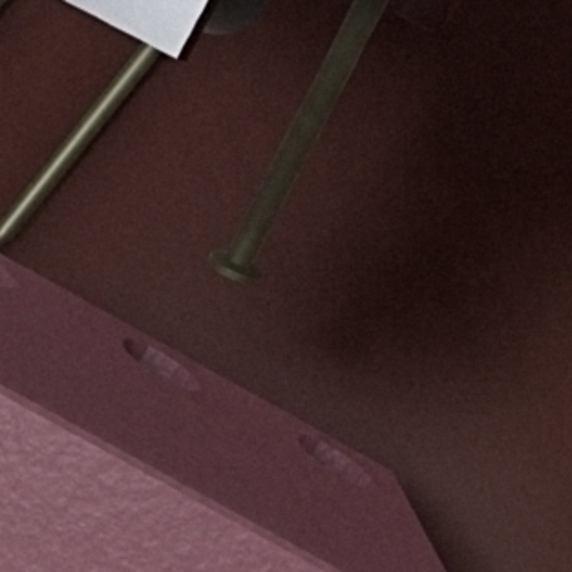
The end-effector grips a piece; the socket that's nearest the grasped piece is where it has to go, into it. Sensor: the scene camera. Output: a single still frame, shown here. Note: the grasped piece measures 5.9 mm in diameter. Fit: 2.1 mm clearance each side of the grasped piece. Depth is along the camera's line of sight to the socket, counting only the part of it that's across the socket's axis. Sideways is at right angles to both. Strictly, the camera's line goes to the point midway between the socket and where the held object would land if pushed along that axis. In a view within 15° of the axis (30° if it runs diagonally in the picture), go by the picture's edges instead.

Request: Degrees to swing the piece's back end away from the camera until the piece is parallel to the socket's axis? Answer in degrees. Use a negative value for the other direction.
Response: 9
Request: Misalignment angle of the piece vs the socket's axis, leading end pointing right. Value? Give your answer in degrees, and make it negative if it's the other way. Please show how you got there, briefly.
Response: Leading end at (233, 270)
30 mm back along its center line: (362, 18)
If it were straight, that would be at (393, 29)
The difference has a component of 32.2 px left
At about 9.81 px/mm, that's 32.2 / 9.81 = 3.3 mm
Its back end leans asin(3.3 / 30) = 6° that way, so its leading end points right
So: 6
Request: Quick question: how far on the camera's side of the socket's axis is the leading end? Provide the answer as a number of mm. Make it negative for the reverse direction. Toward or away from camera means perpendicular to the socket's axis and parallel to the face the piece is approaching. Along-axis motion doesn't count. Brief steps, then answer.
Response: Leading end at (233, 270), socket at (160, 364)
Gap along the axis ≈ 12.3 mm
Pushed straight in, it lands at (172, 362)
Its miss has a component of 8.3 px away from the camera
Scale that way ≈ 2.13 px/mm
Offset = 8.3 / 2.13 = 3.9 mm
So: -3.9
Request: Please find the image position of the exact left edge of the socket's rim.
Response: (121, 339)
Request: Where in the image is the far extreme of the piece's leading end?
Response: (237, 262)
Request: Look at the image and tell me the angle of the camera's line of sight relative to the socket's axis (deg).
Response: 76°
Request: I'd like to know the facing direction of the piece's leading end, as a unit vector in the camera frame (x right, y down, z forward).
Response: [-0.33, 0.82, 0.47]
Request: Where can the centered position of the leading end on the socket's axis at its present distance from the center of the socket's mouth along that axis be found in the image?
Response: (222, 271)
